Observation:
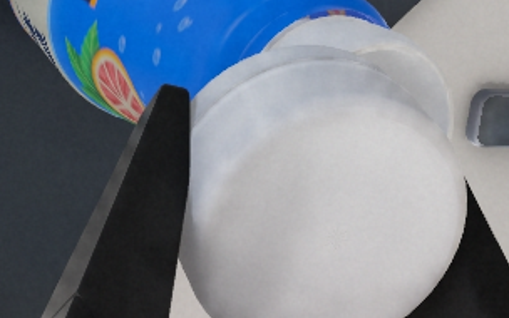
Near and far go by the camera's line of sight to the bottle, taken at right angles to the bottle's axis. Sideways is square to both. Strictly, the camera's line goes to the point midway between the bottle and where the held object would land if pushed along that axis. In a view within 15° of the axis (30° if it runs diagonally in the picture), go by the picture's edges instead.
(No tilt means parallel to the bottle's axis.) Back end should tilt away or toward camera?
away
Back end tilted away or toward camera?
toward
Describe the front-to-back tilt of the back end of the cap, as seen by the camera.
Leaning toward the camera
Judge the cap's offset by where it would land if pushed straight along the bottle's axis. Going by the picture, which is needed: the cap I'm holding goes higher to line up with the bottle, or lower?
higher
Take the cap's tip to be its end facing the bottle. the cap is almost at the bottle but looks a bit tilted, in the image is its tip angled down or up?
its tip is angled up.
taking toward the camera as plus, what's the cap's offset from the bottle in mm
+14.9 mm
